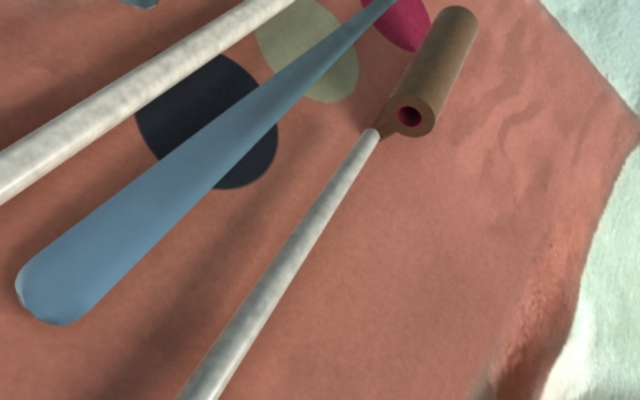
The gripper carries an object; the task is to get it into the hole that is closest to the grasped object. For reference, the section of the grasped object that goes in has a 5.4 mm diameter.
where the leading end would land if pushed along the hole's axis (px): (382, 116)
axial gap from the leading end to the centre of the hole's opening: 0.0075 m

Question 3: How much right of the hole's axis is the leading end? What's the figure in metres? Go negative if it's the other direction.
-0.0064

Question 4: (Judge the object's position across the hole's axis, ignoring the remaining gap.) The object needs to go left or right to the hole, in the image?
Right

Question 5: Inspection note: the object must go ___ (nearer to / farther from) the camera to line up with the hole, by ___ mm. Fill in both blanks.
Nearer to, 4.4 mm

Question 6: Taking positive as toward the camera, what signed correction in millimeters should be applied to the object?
+4.4 mm
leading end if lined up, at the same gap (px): (400, 134)

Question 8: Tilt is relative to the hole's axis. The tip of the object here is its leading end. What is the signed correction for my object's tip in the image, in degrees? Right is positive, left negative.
-3°

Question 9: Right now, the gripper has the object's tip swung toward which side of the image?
Right
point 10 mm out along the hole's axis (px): (397, 139)
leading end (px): (372, 133)
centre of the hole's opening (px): (409, 116)
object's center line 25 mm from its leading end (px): (331, 195)
